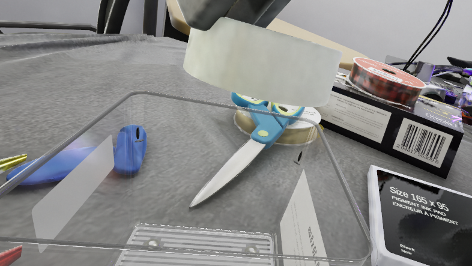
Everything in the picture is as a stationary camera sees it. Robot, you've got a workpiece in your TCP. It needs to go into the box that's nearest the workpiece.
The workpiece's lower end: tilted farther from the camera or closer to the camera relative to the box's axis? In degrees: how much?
Closer, 6°
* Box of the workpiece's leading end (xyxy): [183, 62, 327, 107]
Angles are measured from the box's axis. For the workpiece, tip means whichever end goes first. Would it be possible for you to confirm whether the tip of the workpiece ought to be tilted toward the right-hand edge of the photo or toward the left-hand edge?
It ought to be tilted toward the right-hand edge.
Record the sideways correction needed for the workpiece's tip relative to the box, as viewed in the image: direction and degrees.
Right, 3°
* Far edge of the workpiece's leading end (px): (258, 72)
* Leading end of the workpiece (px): (258, 83)
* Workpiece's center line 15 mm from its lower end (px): (268, 43)
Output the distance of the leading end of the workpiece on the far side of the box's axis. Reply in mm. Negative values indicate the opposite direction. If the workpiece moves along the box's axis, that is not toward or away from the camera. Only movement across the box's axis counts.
+0.6
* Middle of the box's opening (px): (220, 149)
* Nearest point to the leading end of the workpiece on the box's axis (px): (234, 78)
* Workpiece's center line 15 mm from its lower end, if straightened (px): (267, 43)
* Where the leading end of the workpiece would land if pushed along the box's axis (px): (244, 151)
